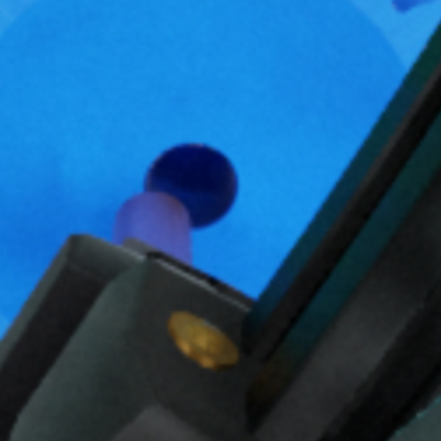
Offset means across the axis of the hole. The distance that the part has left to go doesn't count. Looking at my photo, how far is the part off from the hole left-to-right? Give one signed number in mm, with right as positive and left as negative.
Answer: -6.5 mm
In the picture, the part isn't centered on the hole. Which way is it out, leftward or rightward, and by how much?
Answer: Leftward, 6.5 mm
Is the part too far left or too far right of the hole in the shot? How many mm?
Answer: Left, 6.5 mm
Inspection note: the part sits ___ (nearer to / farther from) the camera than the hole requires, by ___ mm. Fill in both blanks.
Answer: Farther from, 5.2 mm
